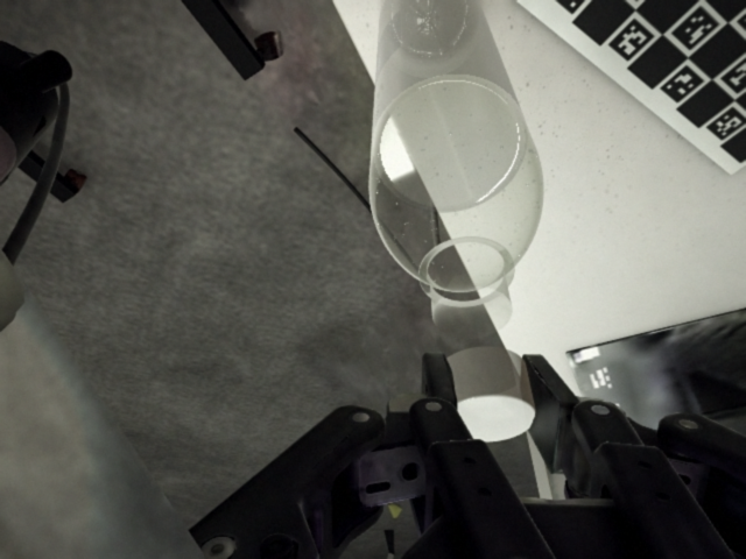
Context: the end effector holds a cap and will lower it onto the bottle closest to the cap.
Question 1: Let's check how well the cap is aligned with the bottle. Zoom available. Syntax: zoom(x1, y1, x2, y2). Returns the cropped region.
zoom(300, 180, 560, 440)
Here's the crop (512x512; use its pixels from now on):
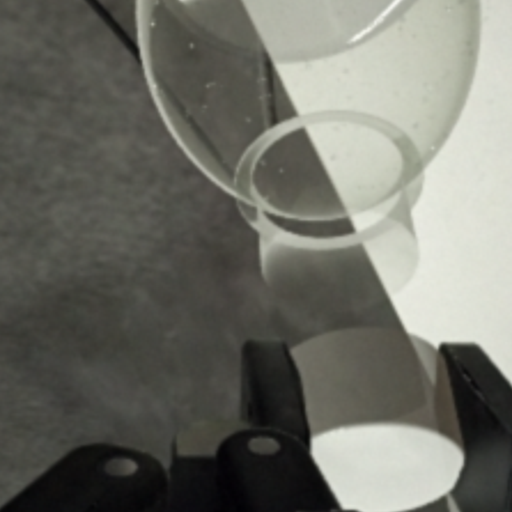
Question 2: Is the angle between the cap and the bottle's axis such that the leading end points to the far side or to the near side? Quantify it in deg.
near side, 1 degree
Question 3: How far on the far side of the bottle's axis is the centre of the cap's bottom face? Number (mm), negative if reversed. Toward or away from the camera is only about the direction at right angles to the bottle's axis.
19.6
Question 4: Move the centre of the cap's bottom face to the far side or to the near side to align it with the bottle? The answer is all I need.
near side
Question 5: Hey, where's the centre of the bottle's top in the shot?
[328, 189]
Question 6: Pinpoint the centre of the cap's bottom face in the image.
[358, 379]
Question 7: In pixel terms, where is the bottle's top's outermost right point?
[425, 175]
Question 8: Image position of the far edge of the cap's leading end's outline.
[365, 424]
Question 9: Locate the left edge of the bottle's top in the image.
[235, 202]
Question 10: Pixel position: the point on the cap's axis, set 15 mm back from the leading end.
[369, 458]
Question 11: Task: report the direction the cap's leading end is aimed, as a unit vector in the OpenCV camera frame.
[0.03, -0.71, 0.70]
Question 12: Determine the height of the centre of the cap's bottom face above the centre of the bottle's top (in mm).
26.9 mm
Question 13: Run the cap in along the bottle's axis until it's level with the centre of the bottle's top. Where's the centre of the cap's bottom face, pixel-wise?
[340, 260]
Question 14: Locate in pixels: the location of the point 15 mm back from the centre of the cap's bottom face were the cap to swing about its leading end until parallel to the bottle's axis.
[369, 457]
